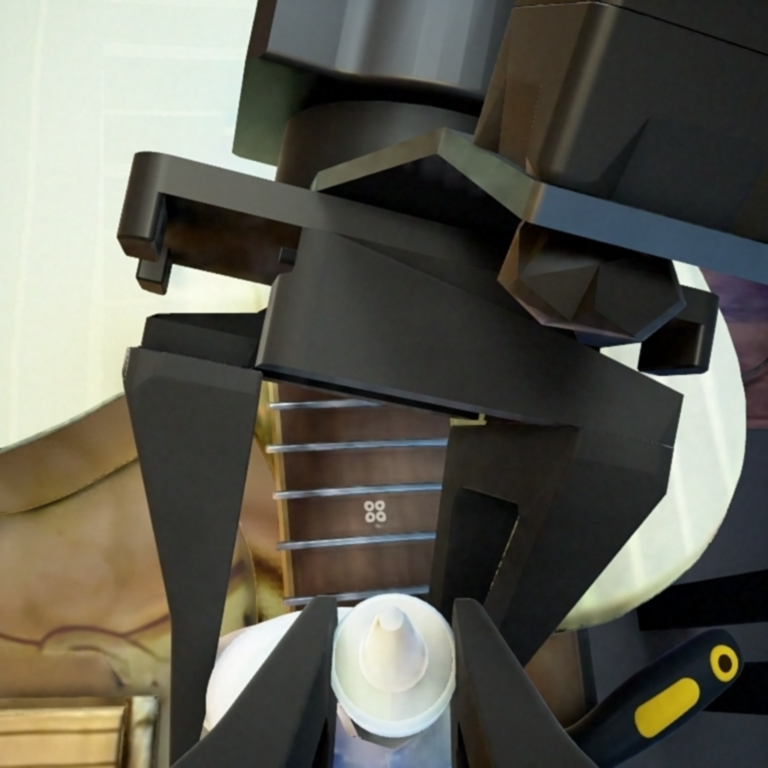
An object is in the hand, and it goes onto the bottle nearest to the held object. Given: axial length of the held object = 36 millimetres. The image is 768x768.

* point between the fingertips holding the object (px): [394, 632]
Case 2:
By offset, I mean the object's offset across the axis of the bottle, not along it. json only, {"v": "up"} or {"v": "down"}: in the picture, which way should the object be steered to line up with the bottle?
{"v": "down"}
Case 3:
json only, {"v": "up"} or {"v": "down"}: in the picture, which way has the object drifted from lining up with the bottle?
{"v": "up"}
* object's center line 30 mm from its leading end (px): [391, 628]
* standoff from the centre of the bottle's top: 3.9 mm
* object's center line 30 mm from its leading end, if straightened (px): [475, 670]
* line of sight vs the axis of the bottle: 16°
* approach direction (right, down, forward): [-0.26, 0.32, 0.91]
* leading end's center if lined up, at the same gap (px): [396, 700]
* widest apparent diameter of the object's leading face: 128 px
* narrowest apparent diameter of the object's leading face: 122 px
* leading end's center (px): [394, 671]
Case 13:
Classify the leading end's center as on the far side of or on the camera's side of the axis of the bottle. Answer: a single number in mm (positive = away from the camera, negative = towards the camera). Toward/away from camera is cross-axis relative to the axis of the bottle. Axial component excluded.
-0.5
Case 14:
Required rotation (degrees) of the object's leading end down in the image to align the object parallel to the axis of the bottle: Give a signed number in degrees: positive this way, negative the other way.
-7
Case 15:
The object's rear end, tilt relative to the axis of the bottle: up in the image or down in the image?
up
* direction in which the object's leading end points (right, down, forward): [0.02, 0.45, 0.89]
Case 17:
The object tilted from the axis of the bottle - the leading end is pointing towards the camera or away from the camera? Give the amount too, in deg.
away, 17°
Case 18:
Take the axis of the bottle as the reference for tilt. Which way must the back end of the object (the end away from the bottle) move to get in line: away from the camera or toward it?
Away from the camera
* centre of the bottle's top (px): [389, 699]
